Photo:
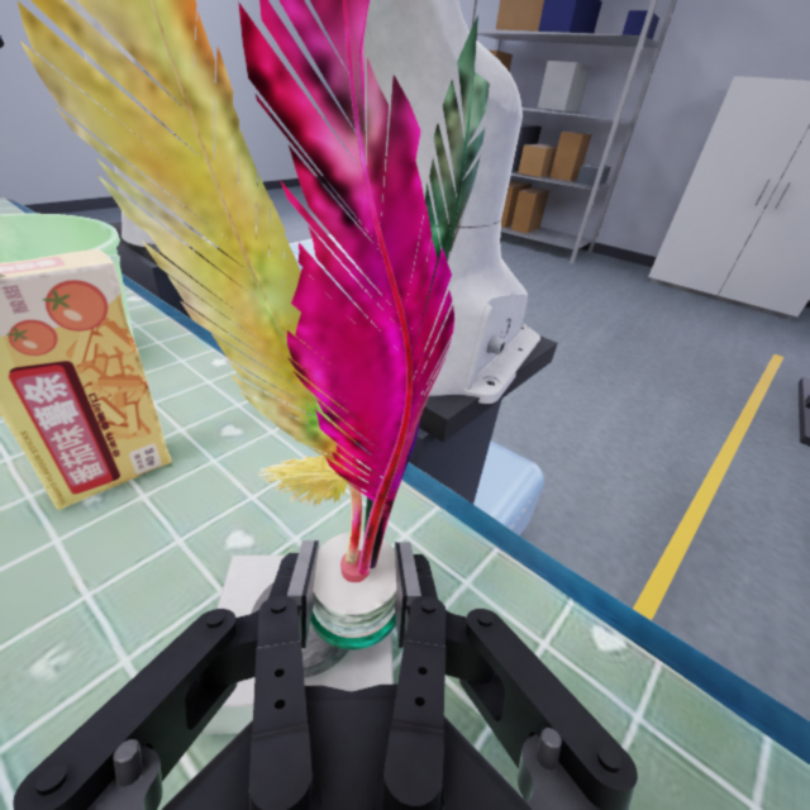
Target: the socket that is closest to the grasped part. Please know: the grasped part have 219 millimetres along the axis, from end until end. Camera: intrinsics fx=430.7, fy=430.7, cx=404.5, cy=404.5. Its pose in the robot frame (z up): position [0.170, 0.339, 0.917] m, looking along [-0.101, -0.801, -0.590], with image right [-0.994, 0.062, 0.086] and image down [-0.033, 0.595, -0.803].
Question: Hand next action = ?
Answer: Move the grasped part 22.6 mm left and 4.2 mm to the far side. Then guide it straight in.
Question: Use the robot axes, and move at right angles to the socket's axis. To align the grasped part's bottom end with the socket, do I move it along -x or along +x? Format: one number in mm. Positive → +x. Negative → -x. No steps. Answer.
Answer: 22.9
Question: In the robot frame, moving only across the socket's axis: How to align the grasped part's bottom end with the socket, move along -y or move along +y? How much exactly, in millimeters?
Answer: -y, 1.7 mm
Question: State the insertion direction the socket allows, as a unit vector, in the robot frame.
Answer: [0.00, 0.00, -1.00]
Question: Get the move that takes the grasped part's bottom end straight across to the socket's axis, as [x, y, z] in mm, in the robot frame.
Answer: [22.9, -1.7, 0.0]
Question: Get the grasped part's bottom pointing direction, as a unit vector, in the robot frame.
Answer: [-0.02, -0.01, -1.00]
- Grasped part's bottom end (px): (355, 601)
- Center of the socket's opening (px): (305, 617)
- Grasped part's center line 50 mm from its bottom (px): (355, 532)
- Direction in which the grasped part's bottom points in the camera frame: [-0.07, 0.80, 0.60]
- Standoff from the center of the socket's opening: 17.1 mm
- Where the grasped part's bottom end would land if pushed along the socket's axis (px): (354, 620)
